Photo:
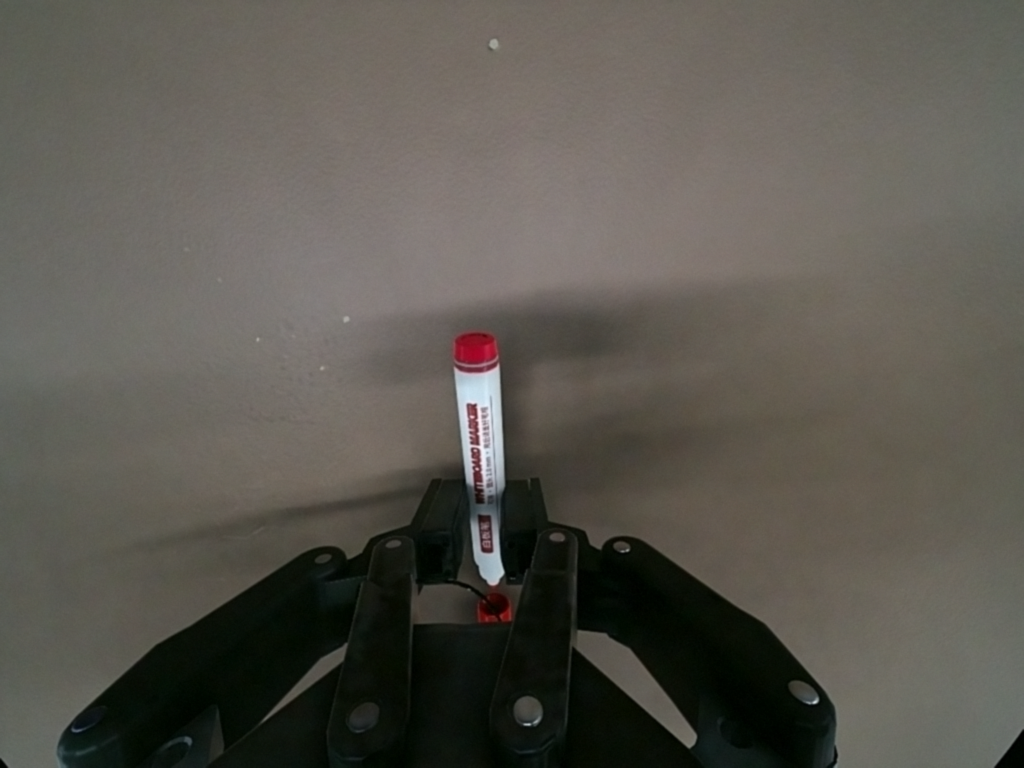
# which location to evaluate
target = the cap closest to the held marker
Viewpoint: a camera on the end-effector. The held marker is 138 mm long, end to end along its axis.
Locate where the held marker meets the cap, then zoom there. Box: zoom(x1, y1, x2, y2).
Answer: zoom(420, 520, 540, 640)
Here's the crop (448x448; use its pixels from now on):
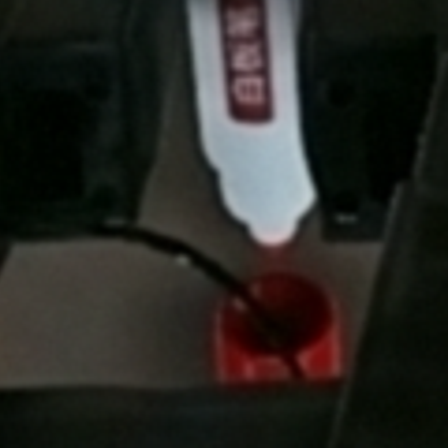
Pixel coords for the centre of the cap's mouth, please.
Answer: (276, 314)
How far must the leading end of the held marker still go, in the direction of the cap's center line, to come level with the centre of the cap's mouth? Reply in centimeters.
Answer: 0.91 cm
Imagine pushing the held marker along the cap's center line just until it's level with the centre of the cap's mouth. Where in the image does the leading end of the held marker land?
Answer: (277, 306)
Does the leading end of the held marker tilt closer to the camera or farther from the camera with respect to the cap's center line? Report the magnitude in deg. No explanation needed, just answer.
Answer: 15.2° farther
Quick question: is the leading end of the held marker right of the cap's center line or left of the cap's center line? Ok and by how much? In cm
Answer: 0.01 cm right
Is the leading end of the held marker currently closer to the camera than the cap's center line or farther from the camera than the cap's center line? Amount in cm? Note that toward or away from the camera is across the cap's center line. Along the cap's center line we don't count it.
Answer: 0.15 cm farther
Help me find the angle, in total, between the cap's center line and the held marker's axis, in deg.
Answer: 15.3
